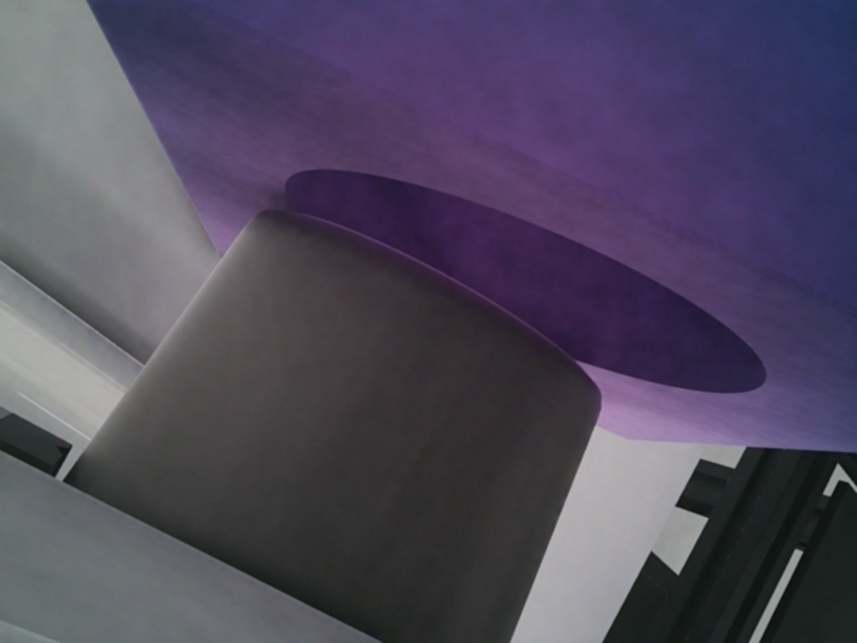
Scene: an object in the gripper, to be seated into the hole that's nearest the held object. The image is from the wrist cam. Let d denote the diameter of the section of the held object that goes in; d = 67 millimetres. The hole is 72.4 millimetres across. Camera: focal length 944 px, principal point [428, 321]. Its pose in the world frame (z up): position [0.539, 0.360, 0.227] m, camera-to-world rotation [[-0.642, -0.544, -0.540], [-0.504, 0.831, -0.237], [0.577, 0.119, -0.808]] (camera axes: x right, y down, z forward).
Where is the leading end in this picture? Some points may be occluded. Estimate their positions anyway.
[430, 306]
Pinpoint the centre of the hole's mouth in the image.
[515, 292]
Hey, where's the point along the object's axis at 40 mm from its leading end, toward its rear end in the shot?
[305, 535]
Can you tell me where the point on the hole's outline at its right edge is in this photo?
[747, 391]
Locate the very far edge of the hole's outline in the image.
[491, 328]
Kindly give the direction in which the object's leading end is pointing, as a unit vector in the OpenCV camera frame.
[0.47, -0.87, 0.15]
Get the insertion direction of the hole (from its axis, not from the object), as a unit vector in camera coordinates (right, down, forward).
[0.39, -0.91, 0.15]
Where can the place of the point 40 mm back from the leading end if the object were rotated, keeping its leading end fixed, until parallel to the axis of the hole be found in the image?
[326, 546]
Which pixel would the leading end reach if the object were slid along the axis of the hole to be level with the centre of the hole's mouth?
[442, 279]
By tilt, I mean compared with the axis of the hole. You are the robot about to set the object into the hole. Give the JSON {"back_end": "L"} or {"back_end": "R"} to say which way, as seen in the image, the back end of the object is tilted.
{"back_end": "L"}
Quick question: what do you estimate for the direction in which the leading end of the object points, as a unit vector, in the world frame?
[0.09, -0.99, 0.05]
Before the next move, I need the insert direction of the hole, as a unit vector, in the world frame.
[0.16, -0.99, 0.00]
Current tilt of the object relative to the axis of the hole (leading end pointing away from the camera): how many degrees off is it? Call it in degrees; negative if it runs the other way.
0
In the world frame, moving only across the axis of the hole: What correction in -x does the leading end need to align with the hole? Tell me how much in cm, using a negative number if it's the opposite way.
0.13
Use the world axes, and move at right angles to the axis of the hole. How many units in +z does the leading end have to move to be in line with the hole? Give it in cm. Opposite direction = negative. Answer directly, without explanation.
1.63
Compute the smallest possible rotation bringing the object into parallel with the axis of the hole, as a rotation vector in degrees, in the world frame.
[3, 0, 4]
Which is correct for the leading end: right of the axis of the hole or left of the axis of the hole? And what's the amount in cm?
Left, 1.09 cm
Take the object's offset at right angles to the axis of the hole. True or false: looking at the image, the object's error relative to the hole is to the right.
False
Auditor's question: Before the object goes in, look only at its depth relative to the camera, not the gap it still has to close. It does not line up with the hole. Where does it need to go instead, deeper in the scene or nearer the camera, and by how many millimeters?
Nearer the camera, 12.2 mm
